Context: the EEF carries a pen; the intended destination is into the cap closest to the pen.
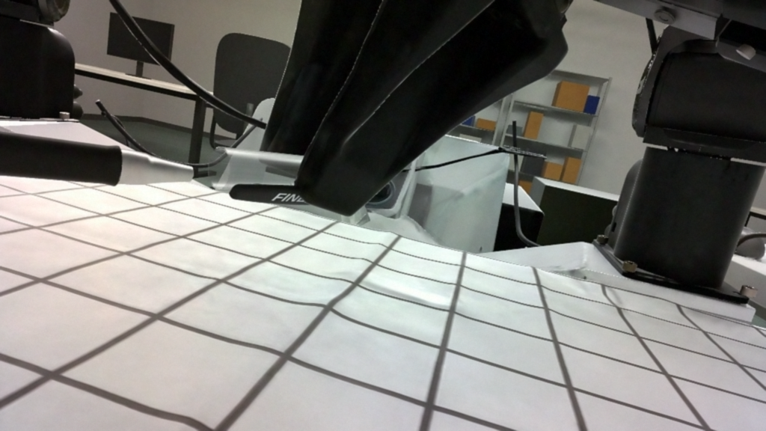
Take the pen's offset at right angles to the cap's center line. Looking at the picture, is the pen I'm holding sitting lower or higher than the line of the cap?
lower
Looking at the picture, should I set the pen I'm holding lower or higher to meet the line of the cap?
higher
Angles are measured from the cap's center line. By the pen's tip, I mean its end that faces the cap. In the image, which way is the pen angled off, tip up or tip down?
Tip down
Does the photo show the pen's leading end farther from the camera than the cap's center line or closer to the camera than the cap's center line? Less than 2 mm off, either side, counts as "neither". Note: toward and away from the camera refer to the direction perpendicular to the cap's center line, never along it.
farther
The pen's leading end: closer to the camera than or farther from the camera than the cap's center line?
farther
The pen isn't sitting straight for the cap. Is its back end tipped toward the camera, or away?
Away
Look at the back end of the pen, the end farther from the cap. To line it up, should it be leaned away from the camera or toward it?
Toward it
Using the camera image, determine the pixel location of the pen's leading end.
x=191, y=174
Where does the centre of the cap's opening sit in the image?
x=218, y=168
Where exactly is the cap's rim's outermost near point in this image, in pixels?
x=229, y=169
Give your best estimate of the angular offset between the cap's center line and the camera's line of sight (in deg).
60
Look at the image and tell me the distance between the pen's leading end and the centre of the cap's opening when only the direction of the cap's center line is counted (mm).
2.2
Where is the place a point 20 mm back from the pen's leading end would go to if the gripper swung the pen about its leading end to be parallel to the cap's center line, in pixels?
x=95, y=168
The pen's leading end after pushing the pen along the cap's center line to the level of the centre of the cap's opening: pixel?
x=201, y=174
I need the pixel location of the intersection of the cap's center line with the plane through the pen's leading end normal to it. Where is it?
x=209, y=167
